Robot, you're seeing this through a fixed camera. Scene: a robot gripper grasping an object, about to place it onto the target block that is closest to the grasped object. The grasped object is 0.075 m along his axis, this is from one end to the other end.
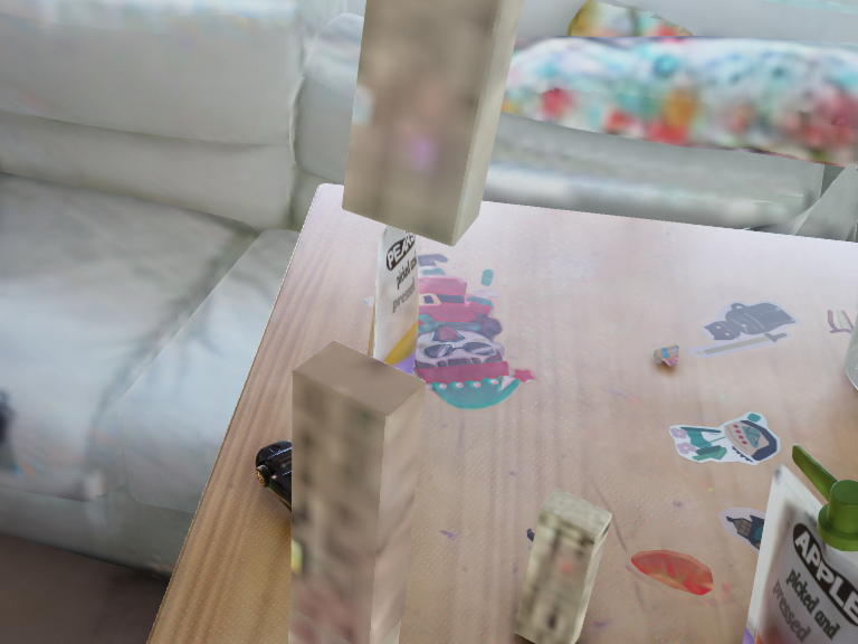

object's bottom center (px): (410, 213)
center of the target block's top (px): (359, 375)
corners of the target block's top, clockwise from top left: (290, 370), (333, 337), (428, 380), (388, 417)
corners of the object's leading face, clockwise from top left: (340, 210), (371, 181), (479, 217), (453, 248)
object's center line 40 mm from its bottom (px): (440, 23)
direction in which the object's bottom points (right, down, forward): [-0.15, 0.81, 0.57]
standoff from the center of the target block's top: 32.6 mm
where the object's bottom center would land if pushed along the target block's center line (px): (400, 343)
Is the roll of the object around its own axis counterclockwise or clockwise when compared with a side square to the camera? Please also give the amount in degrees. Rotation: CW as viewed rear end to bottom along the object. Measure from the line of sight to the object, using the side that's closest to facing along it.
clockwise, 18.6°
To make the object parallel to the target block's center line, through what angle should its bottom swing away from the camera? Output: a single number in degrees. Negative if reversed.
-1.2
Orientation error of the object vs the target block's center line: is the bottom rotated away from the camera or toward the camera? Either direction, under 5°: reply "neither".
neither
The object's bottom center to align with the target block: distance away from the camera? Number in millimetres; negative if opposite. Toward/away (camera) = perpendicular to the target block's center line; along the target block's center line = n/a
-12.7
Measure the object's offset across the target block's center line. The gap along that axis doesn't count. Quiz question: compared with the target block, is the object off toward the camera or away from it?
Away from it
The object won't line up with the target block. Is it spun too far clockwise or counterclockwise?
It's spun 10.3° too far counterclockwise.
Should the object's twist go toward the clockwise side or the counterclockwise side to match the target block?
clockwise
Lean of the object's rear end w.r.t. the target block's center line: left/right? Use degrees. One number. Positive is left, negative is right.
-3.6
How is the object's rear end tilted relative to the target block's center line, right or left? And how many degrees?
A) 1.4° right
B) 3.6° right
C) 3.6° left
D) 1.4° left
B
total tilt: 3.8°
